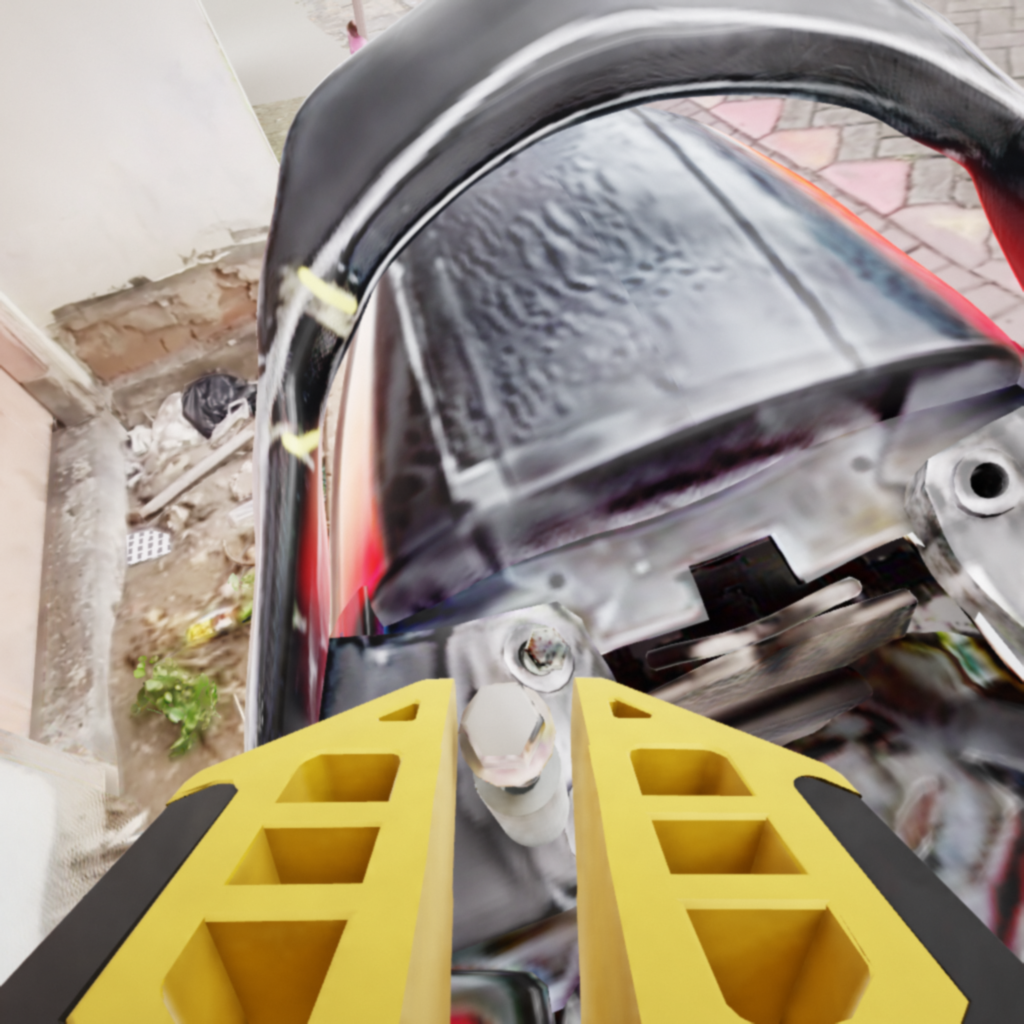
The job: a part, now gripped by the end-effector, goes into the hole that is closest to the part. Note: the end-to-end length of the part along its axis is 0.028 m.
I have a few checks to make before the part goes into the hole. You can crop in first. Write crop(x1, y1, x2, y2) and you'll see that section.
crop(450, 690, 580, 820)
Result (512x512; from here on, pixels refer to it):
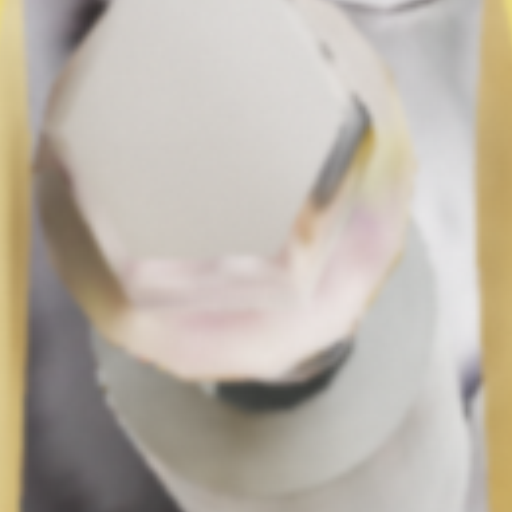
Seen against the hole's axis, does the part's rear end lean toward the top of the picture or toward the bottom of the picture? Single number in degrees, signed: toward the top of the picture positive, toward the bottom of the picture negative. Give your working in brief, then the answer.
Bottom at [283, 297]
20 mm back along its center line: [233, 184]
If it were straight, that would be at [226, 156]
The difference has a component of 28.7 px toward the bottom of the picture
At about 28.2 px/mm, that's 28.7 / 28.2 = 1.0 mm
Its rear end leans asin(1.0 / 20) = 3° that way, so its bottom points toward the top of the picture
Answer: -3
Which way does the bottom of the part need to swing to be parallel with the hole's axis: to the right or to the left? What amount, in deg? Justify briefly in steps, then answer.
Bottom at [283, 297]
20 mm back along its center line: [233, 184]
If it were straight, that would be at [226, 156]
The difference has a component of 6.6 px to the right
At about 27.59 px/mm, that's 6.6 / 27.59 = 0.2 mm
Its rear end leans asin(0.2 / 20) = 1° that way, so its bottom points to the left
Answer: Right, 1 degree
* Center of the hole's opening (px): [263, 306]
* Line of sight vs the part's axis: 12 degrees
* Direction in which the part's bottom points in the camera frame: [0.10, 0.53, 0.84]
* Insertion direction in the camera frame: [0.11, 0.58, 0.81]
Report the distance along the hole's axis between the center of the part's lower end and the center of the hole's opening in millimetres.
Can't tell exactly when looking along the axis: about 0 to 10 mm. A look from the side would help.
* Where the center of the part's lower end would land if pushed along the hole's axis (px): [287, 308]
